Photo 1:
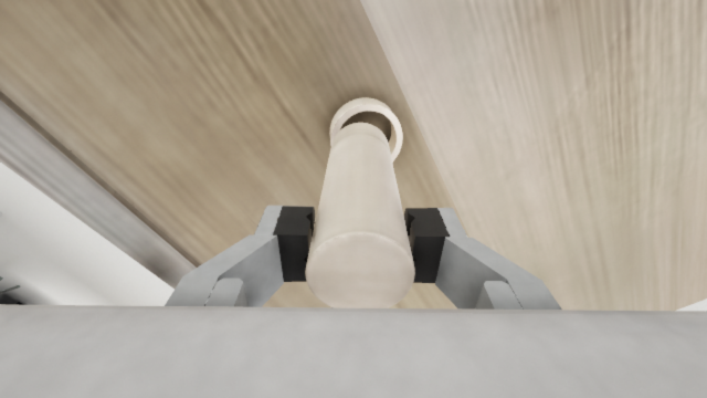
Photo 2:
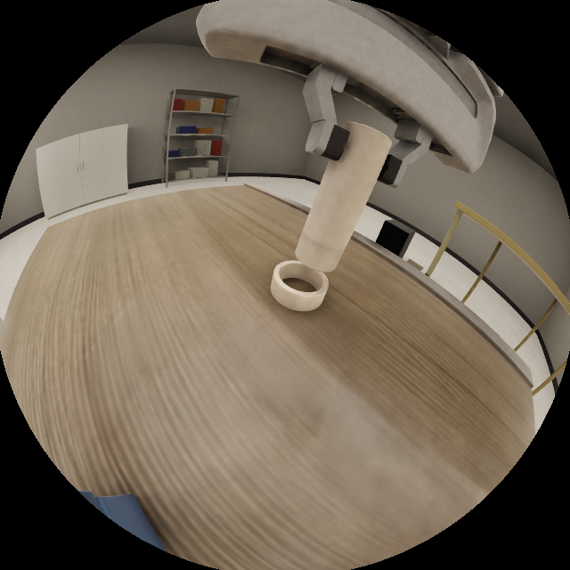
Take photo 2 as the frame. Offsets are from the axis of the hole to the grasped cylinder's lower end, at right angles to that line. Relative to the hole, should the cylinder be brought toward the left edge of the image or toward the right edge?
It should be brought toward the left edge.

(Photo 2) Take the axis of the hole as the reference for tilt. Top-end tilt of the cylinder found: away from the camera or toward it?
The top end is tilted 3° away from the camera.

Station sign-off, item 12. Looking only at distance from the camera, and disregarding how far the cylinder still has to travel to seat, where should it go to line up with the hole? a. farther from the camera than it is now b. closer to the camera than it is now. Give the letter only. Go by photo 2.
b

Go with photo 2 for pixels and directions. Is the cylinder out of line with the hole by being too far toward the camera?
No

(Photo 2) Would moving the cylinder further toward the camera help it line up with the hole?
Yes

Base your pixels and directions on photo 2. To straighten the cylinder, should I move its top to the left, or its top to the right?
Top to the left

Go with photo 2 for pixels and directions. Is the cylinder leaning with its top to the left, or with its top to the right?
Top to the right

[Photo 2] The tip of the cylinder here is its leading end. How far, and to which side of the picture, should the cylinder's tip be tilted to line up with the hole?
5° to the right
